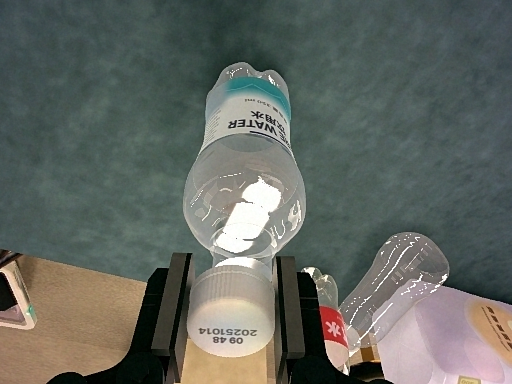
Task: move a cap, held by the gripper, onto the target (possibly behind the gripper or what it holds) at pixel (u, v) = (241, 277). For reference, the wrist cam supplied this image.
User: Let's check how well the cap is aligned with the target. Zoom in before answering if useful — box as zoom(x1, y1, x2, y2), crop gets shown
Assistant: zoom(140, 140, 370, 370)
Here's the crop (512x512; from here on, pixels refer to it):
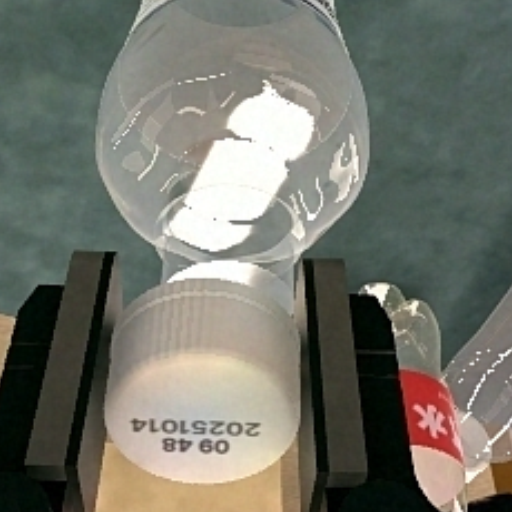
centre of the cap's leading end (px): [206, 348]
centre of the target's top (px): [226, 305]
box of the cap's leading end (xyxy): [111, 276, 301, 413]
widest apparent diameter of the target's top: 135 px
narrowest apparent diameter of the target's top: 85 px
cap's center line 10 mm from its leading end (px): [203, 397]
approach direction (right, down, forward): [0.00, -0.64, 0.77]
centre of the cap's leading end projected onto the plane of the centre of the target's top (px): [211, 266]
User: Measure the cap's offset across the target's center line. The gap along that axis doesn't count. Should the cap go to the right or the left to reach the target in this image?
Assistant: The right
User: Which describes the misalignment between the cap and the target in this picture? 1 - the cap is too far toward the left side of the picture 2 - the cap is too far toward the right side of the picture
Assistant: 1
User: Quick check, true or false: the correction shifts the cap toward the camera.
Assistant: False
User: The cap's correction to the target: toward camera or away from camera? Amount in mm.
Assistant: Away from camera, 10.7 mm.
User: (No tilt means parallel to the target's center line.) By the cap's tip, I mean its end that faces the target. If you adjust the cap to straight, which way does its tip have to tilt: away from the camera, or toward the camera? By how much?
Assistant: Toward the camera, 9 degrees
